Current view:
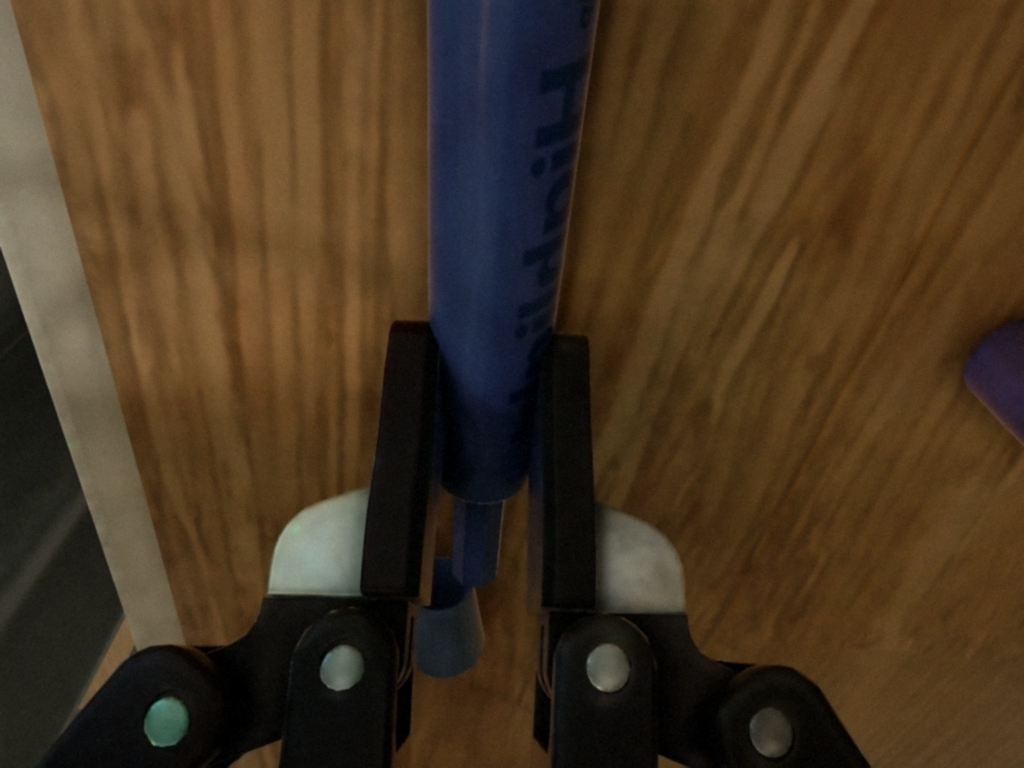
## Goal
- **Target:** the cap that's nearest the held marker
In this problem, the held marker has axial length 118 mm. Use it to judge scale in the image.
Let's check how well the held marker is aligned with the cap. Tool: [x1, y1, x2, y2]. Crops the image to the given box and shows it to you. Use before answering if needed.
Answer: [270, 428, 610, 768]
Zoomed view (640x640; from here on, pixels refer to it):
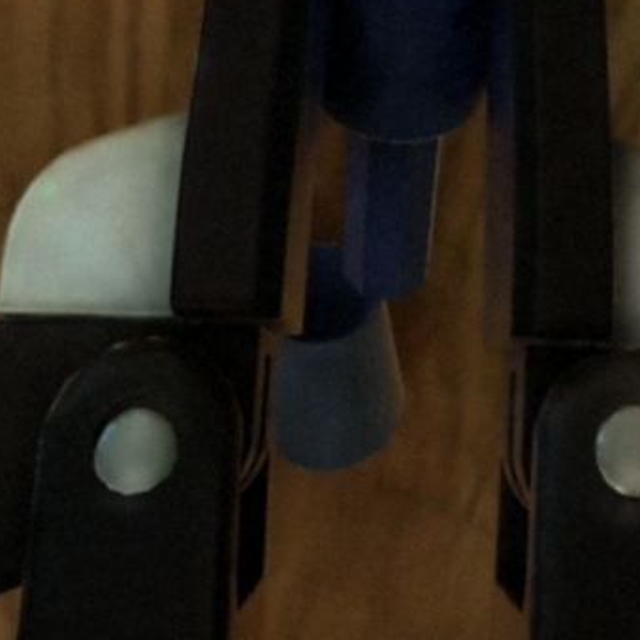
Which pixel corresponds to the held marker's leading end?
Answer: [386, 264]
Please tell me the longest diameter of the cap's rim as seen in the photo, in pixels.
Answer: 116
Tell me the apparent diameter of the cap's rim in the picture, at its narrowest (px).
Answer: 95
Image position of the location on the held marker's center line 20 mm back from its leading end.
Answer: [395, 128]
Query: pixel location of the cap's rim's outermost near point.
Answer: [322, 342]
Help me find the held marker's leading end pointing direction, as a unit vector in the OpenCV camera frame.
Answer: [-0.08, 0.80, 0.60]
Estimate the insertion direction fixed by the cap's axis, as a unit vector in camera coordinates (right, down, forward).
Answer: [0.00, 0.80, 0.60]
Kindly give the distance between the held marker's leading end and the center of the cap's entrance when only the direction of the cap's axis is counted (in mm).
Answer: 17
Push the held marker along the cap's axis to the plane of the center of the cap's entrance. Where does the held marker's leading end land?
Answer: [392, 364]
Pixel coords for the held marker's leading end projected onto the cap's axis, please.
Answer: [308, 193]
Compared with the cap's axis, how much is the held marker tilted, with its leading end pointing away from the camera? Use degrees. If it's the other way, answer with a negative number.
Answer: 1
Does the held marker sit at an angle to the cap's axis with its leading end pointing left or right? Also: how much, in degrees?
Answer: 4° left
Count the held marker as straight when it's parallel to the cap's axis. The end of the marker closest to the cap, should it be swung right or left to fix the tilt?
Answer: It should be swung right.
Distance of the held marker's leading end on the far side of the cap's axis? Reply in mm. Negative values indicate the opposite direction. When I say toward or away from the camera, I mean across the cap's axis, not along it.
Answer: -11
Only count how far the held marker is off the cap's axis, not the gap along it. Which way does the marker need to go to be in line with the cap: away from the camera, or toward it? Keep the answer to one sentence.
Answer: It needs to go away from the camera.
